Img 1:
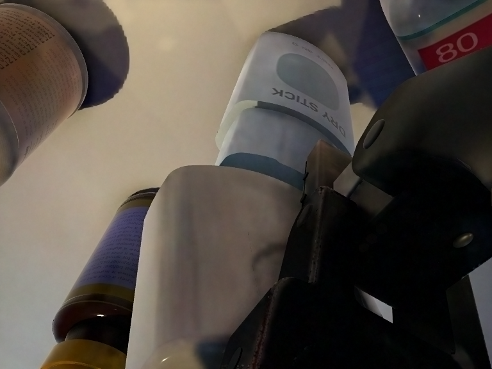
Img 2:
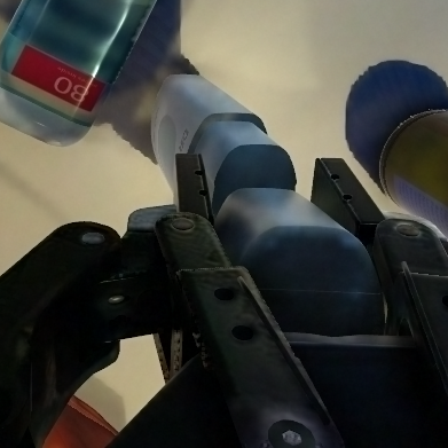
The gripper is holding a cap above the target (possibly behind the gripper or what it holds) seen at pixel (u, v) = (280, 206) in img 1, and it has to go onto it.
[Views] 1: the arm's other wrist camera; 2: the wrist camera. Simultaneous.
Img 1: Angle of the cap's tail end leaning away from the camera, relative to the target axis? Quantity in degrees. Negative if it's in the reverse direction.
-3.9
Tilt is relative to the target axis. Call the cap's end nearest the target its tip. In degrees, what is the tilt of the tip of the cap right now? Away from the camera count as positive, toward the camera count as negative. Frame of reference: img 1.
+3.9°
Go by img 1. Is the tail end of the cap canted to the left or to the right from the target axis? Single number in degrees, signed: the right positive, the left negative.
13.5
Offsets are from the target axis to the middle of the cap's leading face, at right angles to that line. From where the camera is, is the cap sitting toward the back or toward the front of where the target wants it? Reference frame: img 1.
front
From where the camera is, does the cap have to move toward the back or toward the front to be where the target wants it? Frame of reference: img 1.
back
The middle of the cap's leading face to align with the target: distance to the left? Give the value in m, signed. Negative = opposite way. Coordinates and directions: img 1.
-0.0068
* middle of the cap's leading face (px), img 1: (247, 232)
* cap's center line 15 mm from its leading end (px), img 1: (256, 278)
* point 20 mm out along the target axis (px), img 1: (273, 258)
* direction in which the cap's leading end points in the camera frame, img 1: [-0.11, -0.52, 0.85]
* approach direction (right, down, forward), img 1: [0.13, -0.56, 0.82]
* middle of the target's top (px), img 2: (253, 211)
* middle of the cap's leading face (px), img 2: (261, 275)
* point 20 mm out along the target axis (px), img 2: (277, 242)
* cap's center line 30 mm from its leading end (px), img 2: (287, 319)
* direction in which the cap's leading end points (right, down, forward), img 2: [0.03, -0.05, 1.00]
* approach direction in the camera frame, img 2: [-0.12, -0.24, 0.96]
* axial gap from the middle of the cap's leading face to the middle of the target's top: 0.0204 m
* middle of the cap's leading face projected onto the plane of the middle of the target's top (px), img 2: (238, 240)
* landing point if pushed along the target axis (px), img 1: (257, 182)
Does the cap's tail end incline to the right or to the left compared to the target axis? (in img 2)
left
